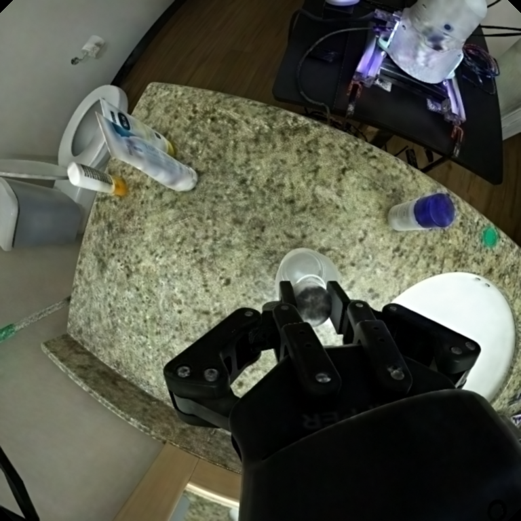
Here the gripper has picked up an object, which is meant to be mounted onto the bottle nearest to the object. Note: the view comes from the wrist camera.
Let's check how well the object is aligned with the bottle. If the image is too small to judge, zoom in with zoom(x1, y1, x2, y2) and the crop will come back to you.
zoom(260, 240, 360, 340)
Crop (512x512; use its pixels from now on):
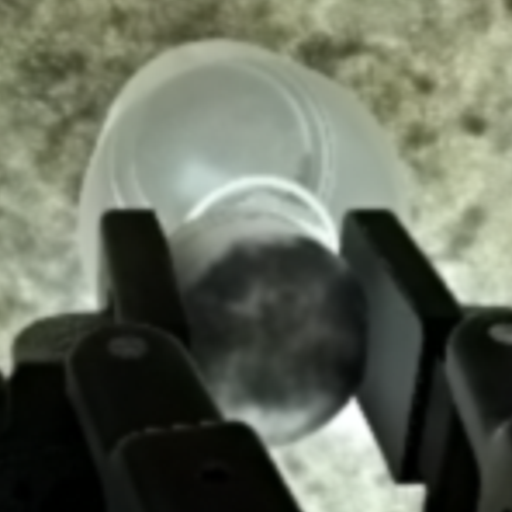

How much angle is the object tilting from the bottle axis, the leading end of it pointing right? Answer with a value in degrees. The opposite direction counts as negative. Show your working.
Leading end at (238, 305)
20 mm back along its center line: (265, 342)
If it were straight, that would be at (247, 341)
The difference has a component of 18.4 px right
At about 7.88 px/mm, that's 18.4 / 7.88 = 2.3 mm
Its tail end leans asin(2.3 / 20) = 7° that way, so its leading end points left
So: -7

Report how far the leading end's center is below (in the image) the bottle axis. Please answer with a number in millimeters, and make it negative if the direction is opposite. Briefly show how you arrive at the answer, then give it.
Leading end at (238, 305), bottle at (269, 285)
Gap along the axis ≈ 11.3 mm
Pushed straight on, it lands at (233, 288)
Its miss has a component of 3.2 px down in the image
Scale that way ≈ 6.56 px/mm
Offset = 3.2 / 6.56 = 0.5 mm
So: 0.5

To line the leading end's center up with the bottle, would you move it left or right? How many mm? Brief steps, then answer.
Leading end at (238, 305), bottle at (269, 285)
Gap along the axis ≈ 11.3 mm
Pushed straight on, it lands at (233, 288)
Its miss has a component of 35.7 px left
Scale that way ≈ 6.62 px/mm
Offset = 35.7 / 6.62 = 5.4 mm
So: 5.4 mm right

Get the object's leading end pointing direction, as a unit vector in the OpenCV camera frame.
[0.01, -0.08, 1.00]

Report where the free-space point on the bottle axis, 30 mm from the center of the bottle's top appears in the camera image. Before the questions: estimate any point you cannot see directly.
(288, 335)

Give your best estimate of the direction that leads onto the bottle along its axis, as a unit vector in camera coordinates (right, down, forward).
[0.12, -0.07, 0.99]

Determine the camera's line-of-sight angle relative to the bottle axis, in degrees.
13

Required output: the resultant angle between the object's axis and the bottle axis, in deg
7
